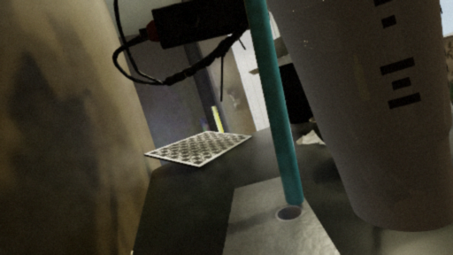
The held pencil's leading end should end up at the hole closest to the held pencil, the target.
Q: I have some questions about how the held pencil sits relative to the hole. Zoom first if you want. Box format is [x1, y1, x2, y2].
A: [230, 130, 350, 250]
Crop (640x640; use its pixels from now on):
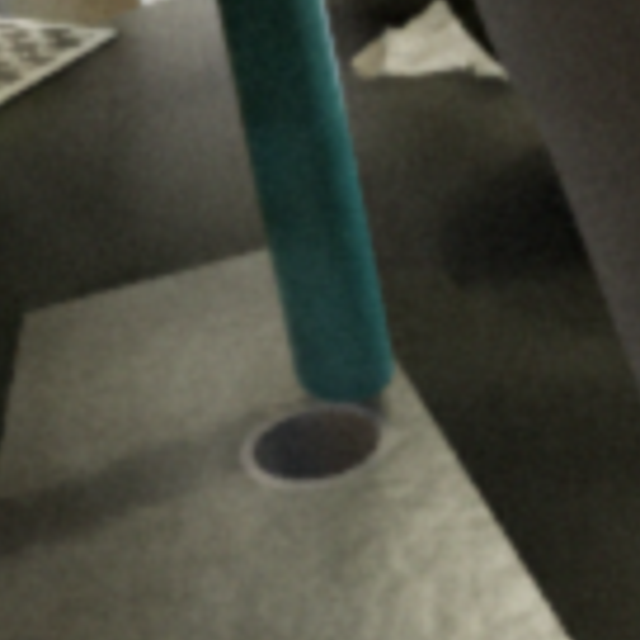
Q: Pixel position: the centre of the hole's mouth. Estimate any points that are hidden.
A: (315, 443)
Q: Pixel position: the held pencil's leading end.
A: (345, 383)
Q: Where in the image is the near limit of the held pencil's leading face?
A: (354, 410)
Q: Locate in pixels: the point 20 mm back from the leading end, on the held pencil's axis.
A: (292, 117)
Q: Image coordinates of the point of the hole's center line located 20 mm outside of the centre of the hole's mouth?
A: (230, 164)
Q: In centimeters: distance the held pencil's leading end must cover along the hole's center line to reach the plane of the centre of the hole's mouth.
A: 0.13 cm
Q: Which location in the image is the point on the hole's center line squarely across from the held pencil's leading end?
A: (309, 425)
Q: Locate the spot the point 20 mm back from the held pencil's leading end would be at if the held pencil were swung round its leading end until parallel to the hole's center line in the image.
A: (266, 117)
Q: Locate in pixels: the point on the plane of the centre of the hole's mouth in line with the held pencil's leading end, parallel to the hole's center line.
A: (351, 400)
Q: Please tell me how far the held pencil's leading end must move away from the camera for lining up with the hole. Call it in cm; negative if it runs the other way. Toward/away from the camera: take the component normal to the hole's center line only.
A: -0.46
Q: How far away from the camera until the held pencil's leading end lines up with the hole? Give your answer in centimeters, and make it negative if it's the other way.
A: -0.46
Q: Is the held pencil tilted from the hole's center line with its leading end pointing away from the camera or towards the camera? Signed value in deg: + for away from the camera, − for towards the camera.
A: 4
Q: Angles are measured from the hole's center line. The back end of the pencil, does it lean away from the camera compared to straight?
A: No
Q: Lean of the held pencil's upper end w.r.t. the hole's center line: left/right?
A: Right
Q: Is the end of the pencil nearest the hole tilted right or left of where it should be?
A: left
